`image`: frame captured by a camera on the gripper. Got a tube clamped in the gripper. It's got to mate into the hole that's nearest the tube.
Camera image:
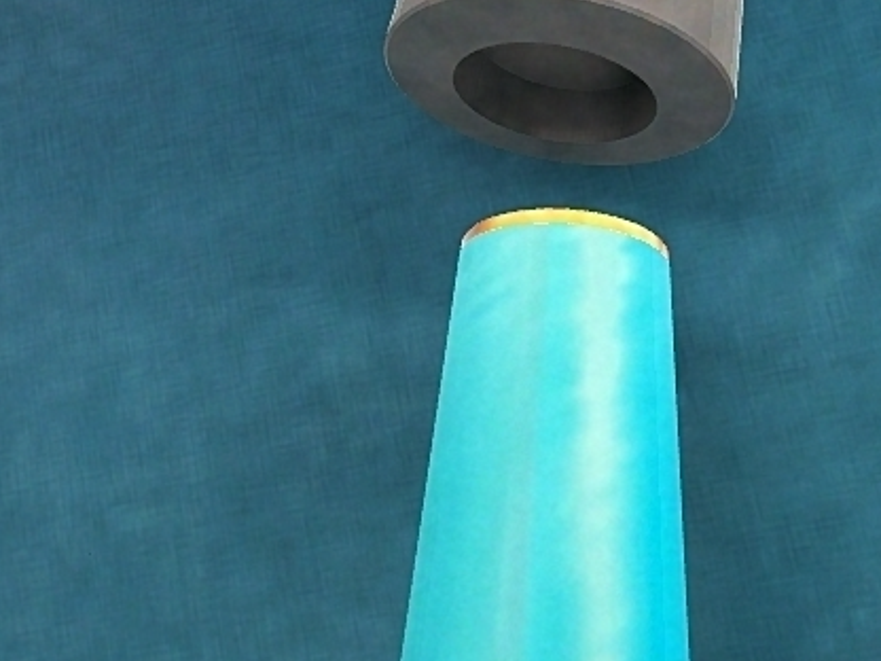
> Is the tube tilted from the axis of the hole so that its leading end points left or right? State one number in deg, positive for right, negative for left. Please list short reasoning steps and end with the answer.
Leading end at [563, 253]
50 mm back along its center line: [549, 542]
If it were straight, that would be at [517, 528]
The difference has a component of 30.2 px right
At about 5.96 px/mm, that's 30.2 / 5.96 = 5.1 mm
Its tail end leans asin(5.1 / 50) = 6° that way, so its leading end points left
Final answer: -6

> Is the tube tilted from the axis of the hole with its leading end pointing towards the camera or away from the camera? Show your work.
If it were straight, the tube would be seen about 78° from end-on
It's seen about 68° from end-on
Its tail end leans 78 - 68 = 10° towards the camera, so its leading end points away from the camera
Final answer: away

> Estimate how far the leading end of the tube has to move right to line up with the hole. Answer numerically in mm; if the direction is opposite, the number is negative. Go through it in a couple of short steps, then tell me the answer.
Leading end at [563, 253], hole at [552, 100]
Gap along the axis ≈ 33.6 mm
Pushed straight in, it lands at [587, 107]
Its miss has a component of 35.5 px right
Scale that way ≈ 4.49 px/mm
Offset = 35.5 / 4.49 = 7.9 mm
Final answer: -7.9
